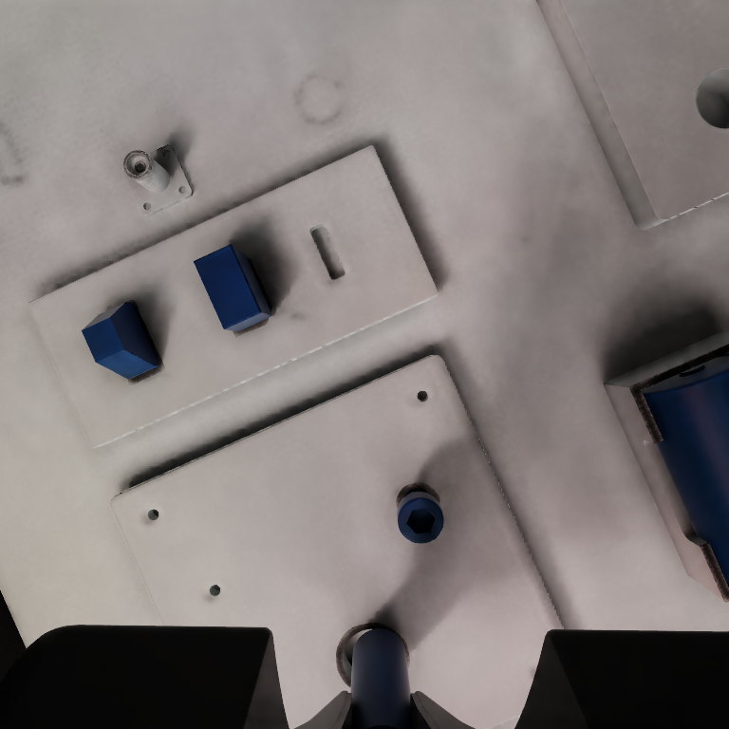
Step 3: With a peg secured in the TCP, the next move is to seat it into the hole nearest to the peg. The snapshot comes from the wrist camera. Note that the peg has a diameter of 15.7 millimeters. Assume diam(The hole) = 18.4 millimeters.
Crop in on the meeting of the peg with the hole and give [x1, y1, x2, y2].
[280, 539, 470, 729]
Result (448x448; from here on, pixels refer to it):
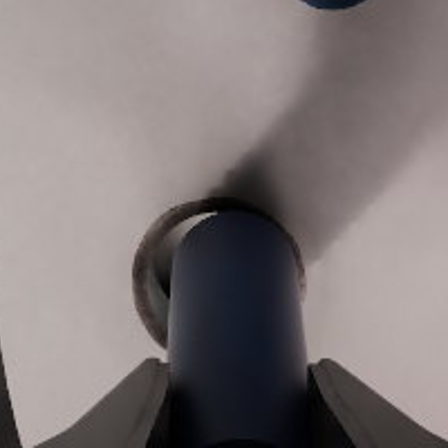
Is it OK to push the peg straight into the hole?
No. Shift the peg 1.9 mm left and 3.7 mm farther from the camera. Then guide it straight in.
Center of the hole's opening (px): [219, 283]
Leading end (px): [234, 272]
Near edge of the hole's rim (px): [219, 211]
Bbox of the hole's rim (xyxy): [148, 212, 291, 354]
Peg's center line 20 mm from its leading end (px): [237, 357]
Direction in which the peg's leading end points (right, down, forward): [0.01, 0.01, 1.00]
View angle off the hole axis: 27°
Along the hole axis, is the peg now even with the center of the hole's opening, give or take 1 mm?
No
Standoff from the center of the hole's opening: 4.5 mm
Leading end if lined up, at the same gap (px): [219, 301]
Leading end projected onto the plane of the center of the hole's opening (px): [234, 254]
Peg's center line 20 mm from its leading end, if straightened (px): [234, 361]
